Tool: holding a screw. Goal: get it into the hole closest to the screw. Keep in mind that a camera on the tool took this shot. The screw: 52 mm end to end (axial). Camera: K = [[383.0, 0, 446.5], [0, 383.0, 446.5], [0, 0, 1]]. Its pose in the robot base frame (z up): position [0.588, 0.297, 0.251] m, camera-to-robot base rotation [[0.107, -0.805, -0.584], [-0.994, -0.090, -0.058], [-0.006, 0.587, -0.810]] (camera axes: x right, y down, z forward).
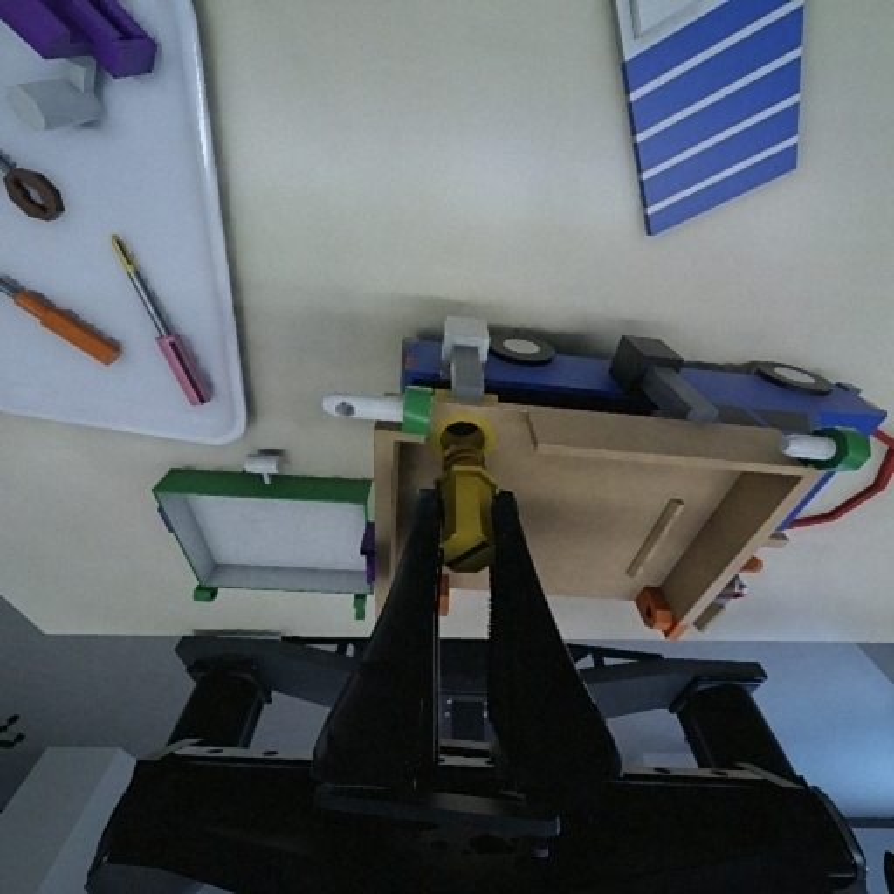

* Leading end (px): [463, 457]
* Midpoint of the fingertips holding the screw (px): [467, 499]
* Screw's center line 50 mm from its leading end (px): [467, 549]
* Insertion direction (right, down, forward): [0.01, -0.59, 0.81]
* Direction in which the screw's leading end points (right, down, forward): [0.01, -0.58, 0.81]
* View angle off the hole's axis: 35°
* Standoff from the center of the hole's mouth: 2.3 mm
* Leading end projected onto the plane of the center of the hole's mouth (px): [463, 454]
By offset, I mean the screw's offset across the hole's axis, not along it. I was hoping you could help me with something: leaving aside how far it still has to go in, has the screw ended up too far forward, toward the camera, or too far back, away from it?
back
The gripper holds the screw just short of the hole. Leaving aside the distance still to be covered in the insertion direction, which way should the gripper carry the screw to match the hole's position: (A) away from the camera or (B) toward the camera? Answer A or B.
B
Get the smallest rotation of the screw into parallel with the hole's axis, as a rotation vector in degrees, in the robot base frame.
[0, 0, 0]
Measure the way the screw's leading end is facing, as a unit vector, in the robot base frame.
[-0.01, -0.01, -1.00]
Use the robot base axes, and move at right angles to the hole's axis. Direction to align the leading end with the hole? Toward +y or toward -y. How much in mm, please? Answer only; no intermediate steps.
+y, 1.2 mm
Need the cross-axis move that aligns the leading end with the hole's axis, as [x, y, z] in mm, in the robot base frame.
[6.2, 1.2, 0.0]
